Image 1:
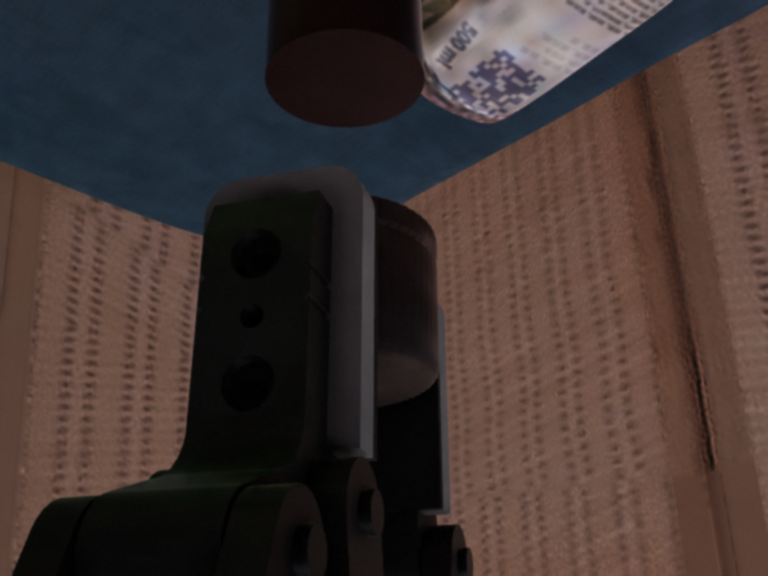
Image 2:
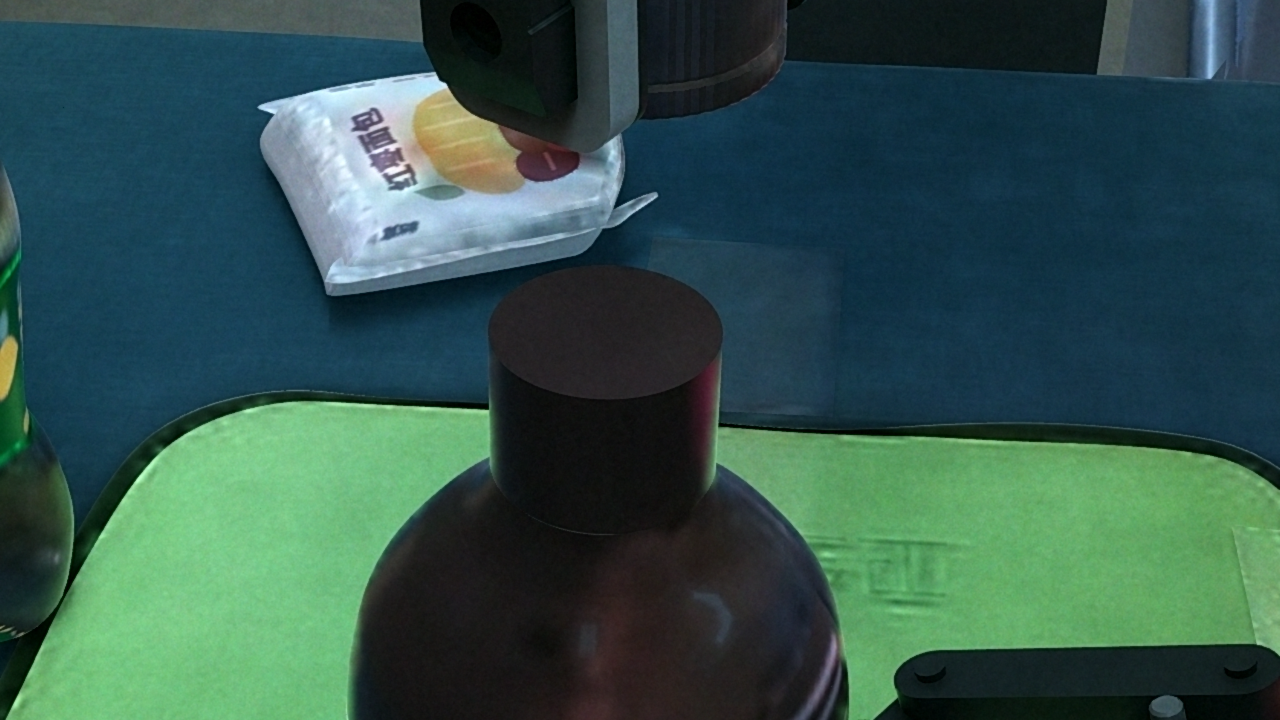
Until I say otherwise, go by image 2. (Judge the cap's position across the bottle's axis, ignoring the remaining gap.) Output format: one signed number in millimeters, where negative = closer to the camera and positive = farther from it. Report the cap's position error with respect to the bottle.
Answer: 5.2
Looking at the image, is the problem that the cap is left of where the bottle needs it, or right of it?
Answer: It's right of it.
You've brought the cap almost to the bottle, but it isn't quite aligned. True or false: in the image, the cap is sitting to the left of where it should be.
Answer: False
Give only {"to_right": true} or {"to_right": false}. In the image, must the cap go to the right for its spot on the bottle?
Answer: {"to_right": false}
